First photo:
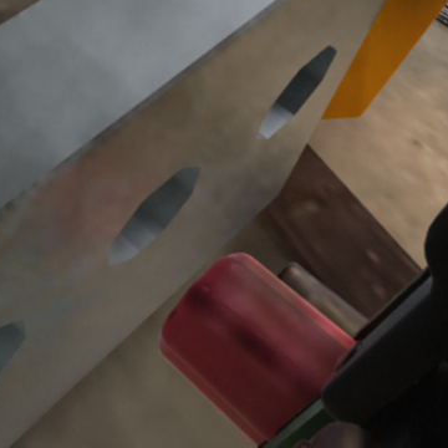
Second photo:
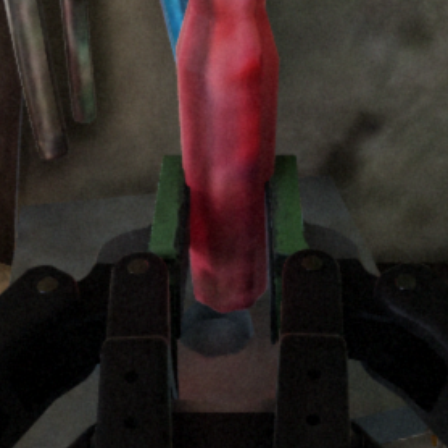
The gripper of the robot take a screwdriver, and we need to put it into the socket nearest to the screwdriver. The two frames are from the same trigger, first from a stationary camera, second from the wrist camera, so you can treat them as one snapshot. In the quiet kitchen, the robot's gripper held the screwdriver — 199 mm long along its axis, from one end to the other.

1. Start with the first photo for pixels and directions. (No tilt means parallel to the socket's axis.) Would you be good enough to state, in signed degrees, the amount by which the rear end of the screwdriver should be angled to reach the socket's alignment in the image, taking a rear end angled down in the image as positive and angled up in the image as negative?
+2°
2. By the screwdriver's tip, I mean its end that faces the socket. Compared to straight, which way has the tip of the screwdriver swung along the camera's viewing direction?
Away from the camera
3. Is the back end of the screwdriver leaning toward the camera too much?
Yes
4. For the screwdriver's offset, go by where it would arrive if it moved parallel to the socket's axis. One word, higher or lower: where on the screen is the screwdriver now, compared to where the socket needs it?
lower
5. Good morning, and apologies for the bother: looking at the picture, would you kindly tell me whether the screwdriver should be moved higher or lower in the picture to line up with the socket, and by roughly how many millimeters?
Higher, by 5.8 mm
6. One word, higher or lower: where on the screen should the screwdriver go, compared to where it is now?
higher
